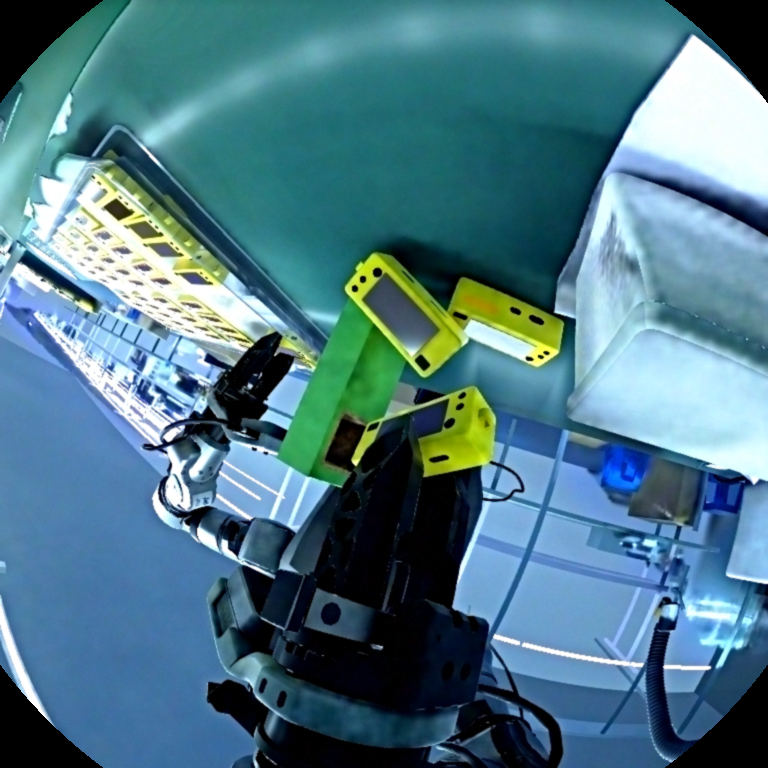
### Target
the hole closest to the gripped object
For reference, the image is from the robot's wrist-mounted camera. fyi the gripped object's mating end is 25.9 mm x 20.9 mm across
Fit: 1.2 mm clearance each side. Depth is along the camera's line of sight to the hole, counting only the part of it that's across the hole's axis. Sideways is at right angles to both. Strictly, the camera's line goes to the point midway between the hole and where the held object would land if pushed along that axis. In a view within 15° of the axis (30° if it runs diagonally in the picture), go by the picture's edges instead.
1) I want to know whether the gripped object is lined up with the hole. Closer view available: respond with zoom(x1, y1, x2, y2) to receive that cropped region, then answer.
zoom(240, 370, 500, 630)
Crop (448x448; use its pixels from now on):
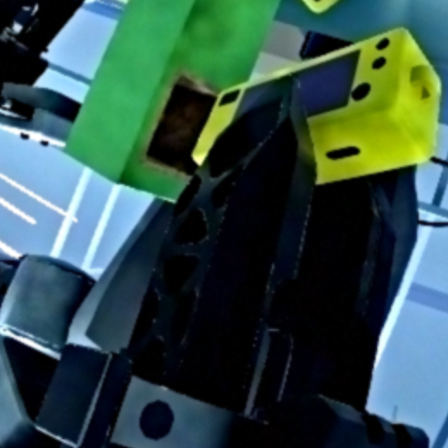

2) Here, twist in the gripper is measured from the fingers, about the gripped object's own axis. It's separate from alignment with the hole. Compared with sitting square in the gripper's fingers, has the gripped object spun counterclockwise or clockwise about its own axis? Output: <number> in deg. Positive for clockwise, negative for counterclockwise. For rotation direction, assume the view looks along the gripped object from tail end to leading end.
+5.3

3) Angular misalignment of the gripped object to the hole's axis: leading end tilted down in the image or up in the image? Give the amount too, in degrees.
24.7 degrees down

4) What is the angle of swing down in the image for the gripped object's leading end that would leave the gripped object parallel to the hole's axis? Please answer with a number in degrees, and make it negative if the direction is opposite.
-24.7

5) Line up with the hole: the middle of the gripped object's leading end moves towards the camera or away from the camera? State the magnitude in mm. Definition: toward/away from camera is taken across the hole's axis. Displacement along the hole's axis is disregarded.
4.8 mm away

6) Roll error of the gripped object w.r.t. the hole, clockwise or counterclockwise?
clockwise

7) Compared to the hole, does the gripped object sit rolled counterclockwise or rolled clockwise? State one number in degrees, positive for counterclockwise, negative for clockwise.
-22.3

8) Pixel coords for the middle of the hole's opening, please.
(187, 128)

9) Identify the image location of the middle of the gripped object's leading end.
(226, 144)

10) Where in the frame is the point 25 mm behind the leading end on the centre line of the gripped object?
(296, 126)

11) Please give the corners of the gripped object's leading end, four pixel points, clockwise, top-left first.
(219, 90), (260, 132), (234, 200), (187, 158)

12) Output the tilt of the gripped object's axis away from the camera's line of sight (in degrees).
47.4

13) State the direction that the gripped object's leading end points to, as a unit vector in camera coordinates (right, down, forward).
[-0.74, 0.32, 0.60]

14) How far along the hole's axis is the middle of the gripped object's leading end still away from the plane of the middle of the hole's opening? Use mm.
23.1 mm

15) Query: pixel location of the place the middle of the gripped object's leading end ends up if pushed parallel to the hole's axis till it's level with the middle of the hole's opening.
(175, 125)

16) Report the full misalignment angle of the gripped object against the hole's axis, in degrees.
25.2
